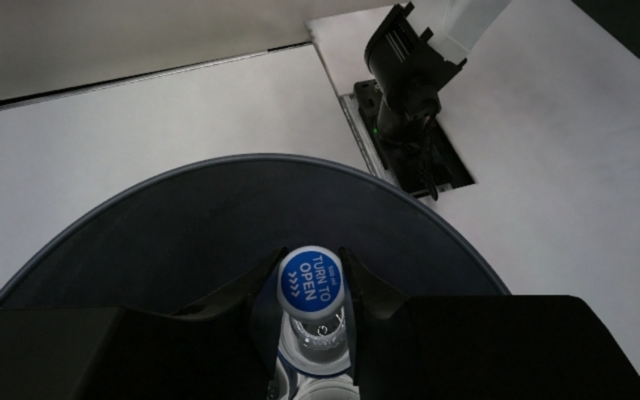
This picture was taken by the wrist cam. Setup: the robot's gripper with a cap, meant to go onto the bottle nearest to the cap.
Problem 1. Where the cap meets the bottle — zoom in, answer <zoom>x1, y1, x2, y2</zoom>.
<zoom>210, 220, 380, 390</zoom>
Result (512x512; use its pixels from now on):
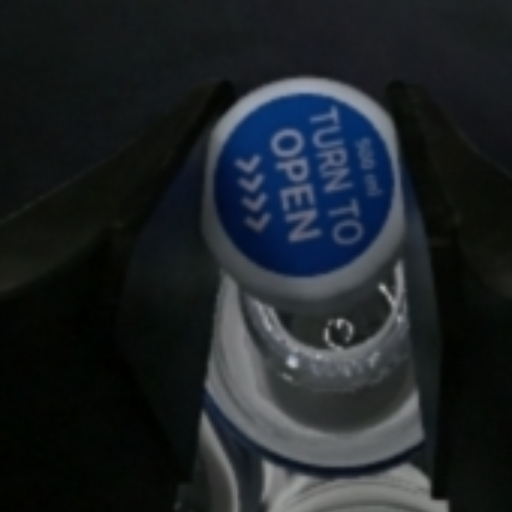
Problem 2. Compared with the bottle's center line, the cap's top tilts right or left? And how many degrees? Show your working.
Leading end at (310, 204)
10 mm back along its center line: (306, 190)
If it were straight, that would be at (308, 191)
The difference has a component of 1.4 px left
At about 7.07 px/mm, that's 1.4 / 7.07 = 0.2 mm
Its top leans asin(0.2 / 10) = 1° that way, so its leading end points right
Answer: left, 1°
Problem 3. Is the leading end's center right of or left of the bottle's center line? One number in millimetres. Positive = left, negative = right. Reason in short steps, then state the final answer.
Leading end at (310, 204), bottle at (331, 270)
Gap along the axis ≈ 2.3 mm
Pushed straight on, it lands at (311, 206)
Its miss has a component of 20.2 px left
Scale that way ≈ 6.6 px/mm
Offset = 20.2 / 6.6 = 3.1 mm
Answer: 3.1
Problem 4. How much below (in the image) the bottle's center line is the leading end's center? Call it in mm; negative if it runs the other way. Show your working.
Leading end at (310, 204), bottle at (331, 270)
Gap along the axis ≈ 2.3 mm
Pushed straight on, it lands at (311, 206)
Its miss has a component of 64.0 px up in the image
Scale that way ≈ 6.91 px/mm
Offset = 64.0 / 6.91 = 9.3 mm
Answer: -9.3
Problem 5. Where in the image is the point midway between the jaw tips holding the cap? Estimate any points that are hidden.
(307, 71)
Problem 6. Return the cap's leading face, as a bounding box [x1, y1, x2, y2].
[209, 104, 413, 315]
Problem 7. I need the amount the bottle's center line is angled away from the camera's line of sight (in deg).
6°
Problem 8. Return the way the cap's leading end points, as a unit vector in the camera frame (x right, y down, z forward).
[0.04, 0.46, 0.89]
